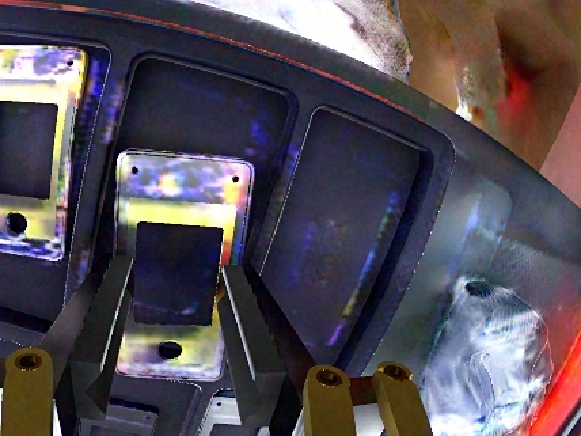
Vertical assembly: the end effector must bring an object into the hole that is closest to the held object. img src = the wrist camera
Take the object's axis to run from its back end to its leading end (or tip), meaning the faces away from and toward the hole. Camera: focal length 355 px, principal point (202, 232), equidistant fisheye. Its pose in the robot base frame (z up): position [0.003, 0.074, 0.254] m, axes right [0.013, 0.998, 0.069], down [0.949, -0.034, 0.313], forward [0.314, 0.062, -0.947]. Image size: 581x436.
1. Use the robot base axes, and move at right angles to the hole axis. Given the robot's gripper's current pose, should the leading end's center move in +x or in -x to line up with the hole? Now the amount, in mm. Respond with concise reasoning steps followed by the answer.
Move right ≈ 0.2 mm, along [0.04, 1.00, 0.00]
Move away from the camera ≈ -14.2 mm, along [1.00, -0.04, 0.00]
x: 0.2 × 0.04 + -14.2 × 1.0 = -14.2 mm
Answer: -x, 14.2 mm
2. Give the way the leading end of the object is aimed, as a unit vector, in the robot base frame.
[0.01, 0.01, -1.00]
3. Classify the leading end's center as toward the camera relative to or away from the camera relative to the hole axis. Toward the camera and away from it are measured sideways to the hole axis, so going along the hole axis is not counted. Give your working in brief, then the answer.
Leading end at (176, 276), hole at (176, 231)
Gap along the axis ≈ 18.5 mm
Pushed straight in, it lands at (175, 259)
Its miss has a component of 28.7 px away from the camera
Scale that way ≈ 2.02 px/mm
Offset = 28.7 / 2.02 = 14.2 mm
Answer: Away
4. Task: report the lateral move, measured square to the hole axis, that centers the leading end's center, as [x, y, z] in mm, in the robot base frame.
[-14.1, 0.8, 0.0]
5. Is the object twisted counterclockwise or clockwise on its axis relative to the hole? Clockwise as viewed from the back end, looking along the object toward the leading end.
Counterclockwise
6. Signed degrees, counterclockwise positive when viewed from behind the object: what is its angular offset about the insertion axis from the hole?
+9
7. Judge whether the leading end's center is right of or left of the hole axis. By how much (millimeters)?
Left, 0.2 mm
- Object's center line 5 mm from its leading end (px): (175, 281)
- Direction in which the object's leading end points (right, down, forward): [-0.06, -0.30, 0.95]
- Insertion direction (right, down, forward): [-0.07, -0.31, 0.95]
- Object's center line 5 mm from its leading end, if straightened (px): (176, 281)
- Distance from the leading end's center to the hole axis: 14.2 mm
